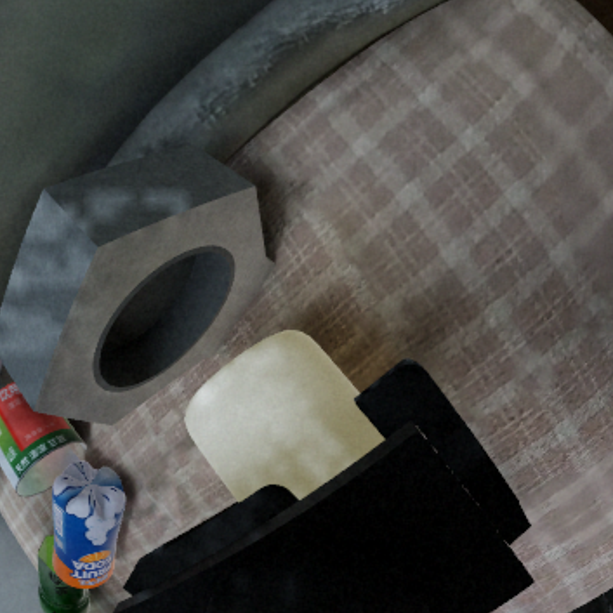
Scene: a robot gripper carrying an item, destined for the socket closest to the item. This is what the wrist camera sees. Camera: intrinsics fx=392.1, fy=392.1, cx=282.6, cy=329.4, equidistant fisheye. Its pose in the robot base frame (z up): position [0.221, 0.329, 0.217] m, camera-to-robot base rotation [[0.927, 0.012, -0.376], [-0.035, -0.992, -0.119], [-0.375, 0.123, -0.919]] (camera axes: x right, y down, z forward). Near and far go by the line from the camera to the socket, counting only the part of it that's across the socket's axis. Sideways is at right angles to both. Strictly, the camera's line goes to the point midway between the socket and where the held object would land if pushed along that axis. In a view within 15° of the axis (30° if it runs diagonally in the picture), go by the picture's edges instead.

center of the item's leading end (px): (241, 374)
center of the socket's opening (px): (169, 324)
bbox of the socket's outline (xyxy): [99, 252, 230, 386]
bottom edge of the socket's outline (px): (112, 385)
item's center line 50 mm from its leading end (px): (307, 458)
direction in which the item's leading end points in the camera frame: [-0.62, -0.75, 0.25]
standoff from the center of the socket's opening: 37.0 mm
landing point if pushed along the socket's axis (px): (188, 324)
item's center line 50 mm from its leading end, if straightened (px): (321, 445)
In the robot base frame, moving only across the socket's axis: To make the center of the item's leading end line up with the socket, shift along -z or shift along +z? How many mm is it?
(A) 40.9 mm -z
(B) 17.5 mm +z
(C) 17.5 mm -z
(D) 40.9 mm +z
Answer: B
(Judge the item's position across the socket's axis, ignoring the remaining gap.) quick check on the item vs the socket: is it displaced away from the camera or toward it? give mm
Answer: away from the camera, 16.6 mm
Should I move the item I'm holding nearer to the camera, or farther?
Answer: I should move it nearer.
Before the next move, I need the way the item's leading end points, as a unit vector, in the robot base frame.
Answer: [-0.68, 0.73, -0.09]
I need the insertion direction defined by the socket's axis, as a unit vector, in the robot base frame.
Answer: [-0.78, 0.63, 0.00]
